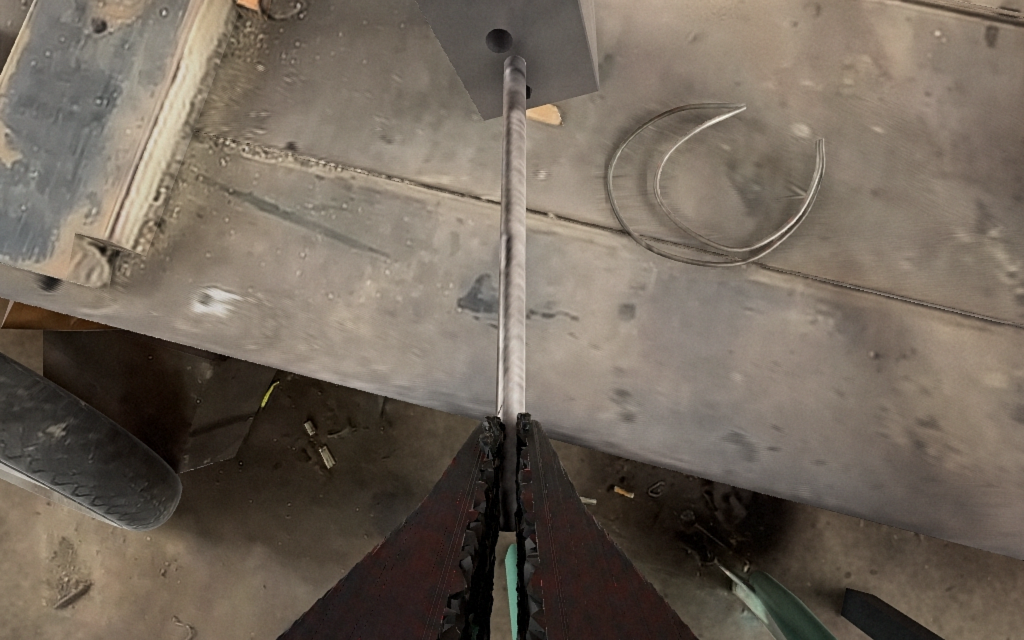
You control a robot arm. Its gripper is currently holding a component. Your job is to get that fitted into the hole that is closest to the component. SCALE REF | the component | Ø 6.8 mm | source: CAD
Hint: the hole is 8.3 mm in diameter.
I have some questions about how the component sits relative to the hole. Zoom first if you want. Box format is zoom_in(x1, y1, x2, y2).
zoom_in(450, 20, 580, 150)
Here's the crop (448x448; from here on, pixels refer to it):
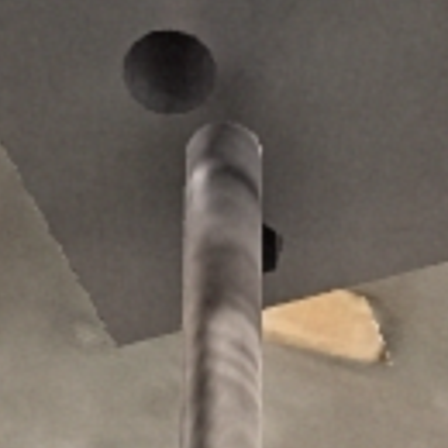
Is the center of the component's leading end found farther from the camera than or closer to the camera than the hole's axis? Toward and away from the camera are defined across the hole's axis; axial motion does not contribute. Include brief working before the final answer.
Leading end at [224, 155], hole at [169, 73]
Gap along the axis ≈ 3.9 mm
Pushed straight in, it lands at [224, 121]
Its miss has a component of 46.2 px farther from the camera
Scale that way ≈ 10.0 px/mm
Offset = 46.2 / 10.0 = 4.6 mm
Answer: Farther
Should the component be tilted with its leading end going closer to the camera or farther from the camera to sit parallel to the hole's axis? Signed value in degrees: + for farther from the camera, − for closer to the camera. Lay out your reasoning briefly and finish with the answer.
If it were straight, the component would be seen about 42° from end-on
It's seen about 41° from end-on
Its tail end leans 42 - 41 = 1° closer to the camera, so its leading end points farther from the camera
Answer: -1
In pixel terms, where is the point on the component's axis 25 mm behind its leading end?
[221, 378]
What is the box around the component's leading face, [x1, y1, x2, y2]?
[186, 121, 261, 187]
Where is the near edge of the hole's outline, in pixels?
[169, 29]
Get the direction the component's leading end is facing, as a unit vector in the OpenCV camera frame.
[0.01, -0.94, 0.34]
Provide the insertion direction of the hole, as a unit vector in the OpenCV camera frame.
[0.01, -0.95, 0.31]
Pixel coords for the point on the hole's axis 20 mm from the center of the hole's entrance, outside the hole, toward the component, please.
[164, 255]
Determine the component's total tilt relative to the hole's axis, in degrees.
1 deg
